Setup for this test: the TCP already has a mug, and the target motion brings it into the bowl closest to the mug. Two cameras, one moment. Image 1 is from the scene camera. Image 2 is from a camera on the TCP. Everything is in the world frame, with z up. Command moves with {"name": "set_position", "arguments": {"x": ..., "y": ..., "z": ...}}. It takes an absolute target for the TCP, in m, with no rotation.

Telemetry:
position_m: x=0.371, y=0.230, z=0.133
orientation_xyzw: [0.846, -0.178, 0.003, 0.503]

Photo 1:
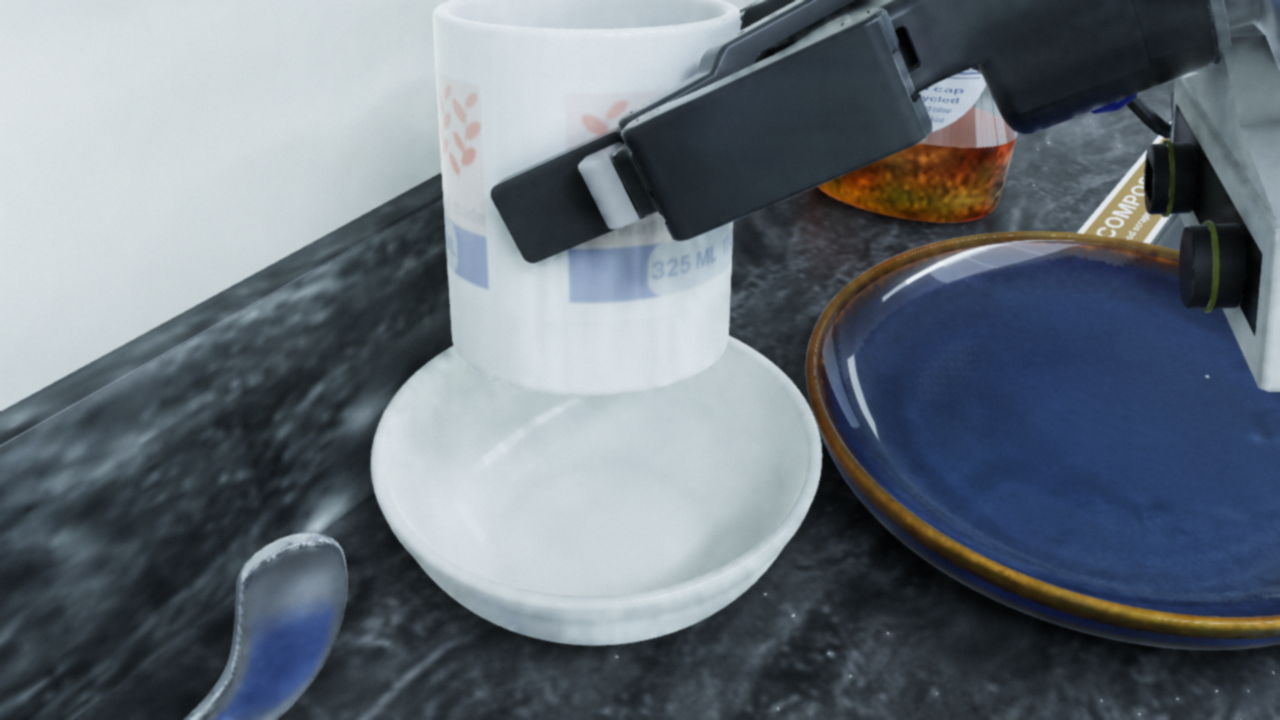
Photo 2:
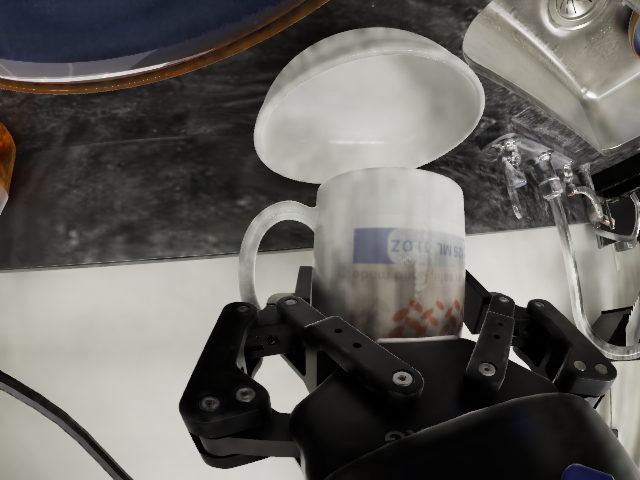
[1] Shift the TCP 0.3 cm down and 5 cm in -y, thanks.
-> {"name": "set_position", "arguments": {"x": 0.371, "y": 0.180, "z": 0.130}}
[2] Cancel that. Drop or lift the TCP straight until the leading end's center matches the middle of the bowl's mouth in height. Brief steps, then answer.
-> Now at x=0.371, y=0.230, z=0.133
Move by x=0.000, y=0.000, z=-0.037
x: 0.371 + 0.000 = 0.371
y: 0.230 + 0.000 = 0.230
z: 0.133 - 0.037 = 0.096
=> {"name": "set_position", "arguments": {"x": 0.371, "y": 0.230, "z": 0.096}}
